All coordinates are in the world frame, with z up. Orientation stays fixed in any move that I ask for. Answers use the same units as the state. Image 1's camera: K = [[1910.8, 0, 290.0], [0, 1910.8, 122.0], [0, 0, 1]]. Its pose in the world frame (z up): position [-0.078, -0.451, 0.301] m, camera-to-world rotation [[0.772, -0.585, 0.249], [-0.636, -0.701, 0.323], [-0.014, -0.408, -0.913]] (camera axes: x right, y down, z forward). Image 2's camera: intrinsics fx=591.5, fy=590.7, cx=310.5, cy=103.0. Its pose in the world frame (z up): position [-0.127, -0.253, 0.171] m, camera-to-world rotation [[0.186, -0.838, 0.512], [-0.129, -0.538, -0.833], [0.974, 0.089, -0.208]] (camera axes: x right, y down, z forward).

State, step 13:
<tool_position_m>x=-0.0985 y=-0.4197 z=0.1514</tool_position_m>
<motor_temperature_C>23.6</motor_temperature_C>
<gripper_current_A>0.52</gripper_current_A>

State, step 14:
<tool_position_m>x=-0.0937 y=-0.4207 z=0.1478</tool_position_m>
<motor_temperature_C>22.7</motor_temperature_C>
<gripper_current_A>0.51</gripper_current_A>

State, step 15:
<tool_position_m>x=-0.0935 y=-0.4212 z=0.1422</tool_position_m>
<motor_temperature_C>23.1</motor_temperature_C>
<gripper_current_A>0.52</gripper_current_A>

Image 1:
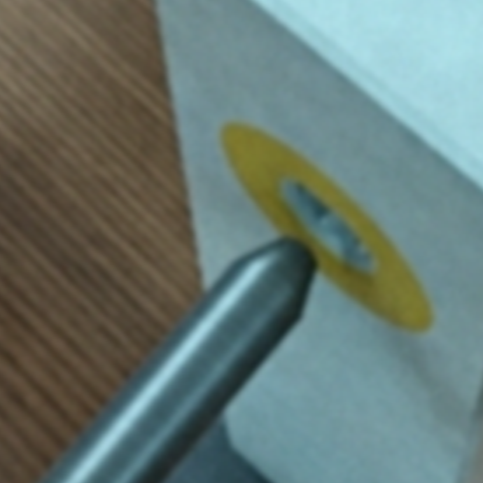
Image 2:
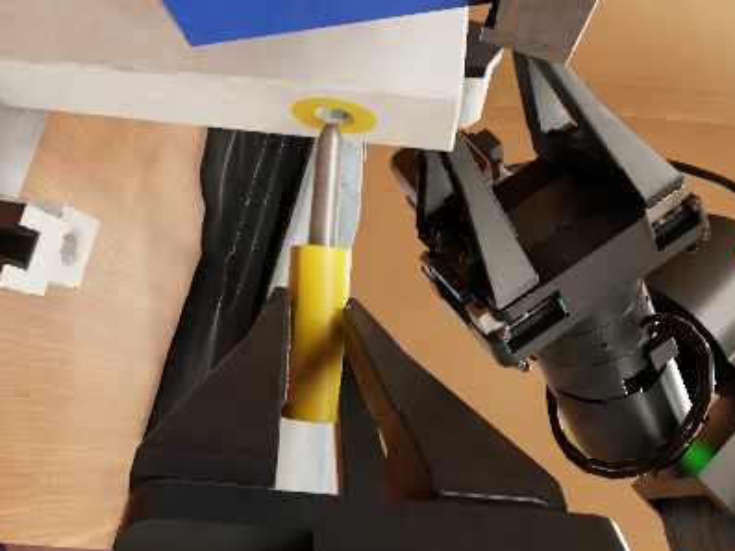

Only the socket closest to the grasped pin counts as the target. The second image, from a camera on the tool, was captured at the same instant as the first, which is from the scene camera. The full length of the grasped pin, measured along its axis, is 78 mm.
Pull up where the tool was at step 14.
x=-0.0937 y=-0.4207 z=0.1478
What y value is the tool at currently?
-0.4212
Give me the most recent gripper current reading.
0.52 A
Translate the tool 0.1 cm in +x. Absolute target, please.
x=-0.0925 y=-0.4212 z=0.1422
